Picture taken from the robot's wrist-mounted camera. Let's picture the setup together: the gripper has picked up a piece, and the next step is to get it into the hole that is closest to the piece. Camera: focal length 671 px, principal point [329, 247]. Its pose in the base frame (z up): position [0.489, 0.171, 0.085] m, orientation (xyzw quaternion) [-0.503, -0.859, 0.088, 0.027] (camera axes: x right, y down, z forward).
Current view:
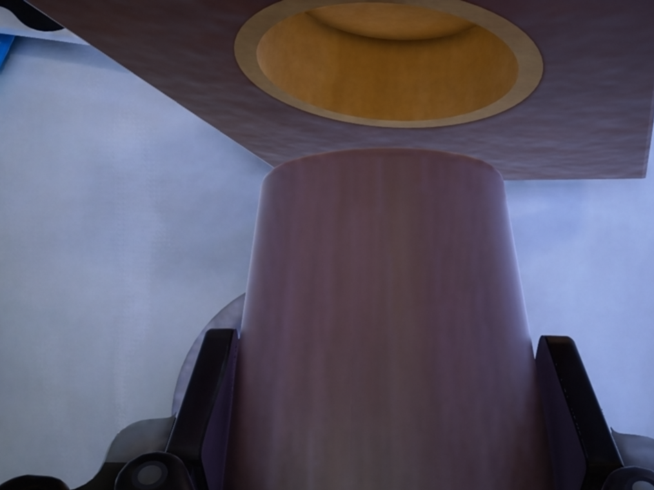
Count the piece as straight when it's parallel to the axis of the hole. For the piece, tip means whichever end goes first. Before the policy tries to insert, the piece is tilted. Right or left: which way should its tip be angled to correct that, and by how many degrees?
Right, 6 degrees
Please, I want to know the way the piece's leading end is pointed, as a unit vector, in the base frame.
[-0.87, -0.49, 0.04]
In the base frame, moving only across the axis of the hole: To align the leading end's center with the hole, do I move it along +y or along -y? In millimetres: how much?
-y, 1 mm
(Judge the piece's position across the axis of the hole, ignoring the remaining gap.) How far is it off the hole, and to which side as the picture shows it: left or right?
1 mm to the right
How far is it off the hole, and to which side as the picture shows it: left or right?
1 mm to the right
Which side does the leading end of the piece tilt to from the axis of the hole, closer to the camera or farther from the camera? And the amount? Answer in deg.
Closer, 2°
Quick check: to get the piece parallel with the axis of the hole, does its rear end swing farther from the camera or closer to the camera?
Closer
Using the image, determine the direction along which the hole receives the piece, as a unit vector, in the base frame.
[-0.92, -0.40, 0.00]
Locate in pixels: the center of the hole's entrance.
[385, 72]
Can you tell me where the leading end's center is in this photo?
[380, 178]
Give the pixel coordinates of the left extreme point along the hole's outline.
[257, 62]
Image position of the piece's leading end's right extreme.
[500, 177]
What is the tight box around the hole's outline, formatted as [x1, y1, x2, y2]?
[256, 2, 518, 120]
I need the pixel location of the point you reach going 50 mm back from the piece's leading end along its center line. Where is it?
[382, 392]
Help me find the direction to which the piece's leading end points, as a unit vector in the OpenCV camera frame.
[0.00, -0.99, 0.14]
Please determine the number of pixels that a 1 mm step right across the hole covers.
4.1
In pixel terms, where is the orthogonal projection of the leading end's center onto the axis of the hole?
[375, 178]
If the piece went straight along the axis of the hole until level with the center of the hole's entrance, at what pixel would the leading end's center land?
[390, 73]
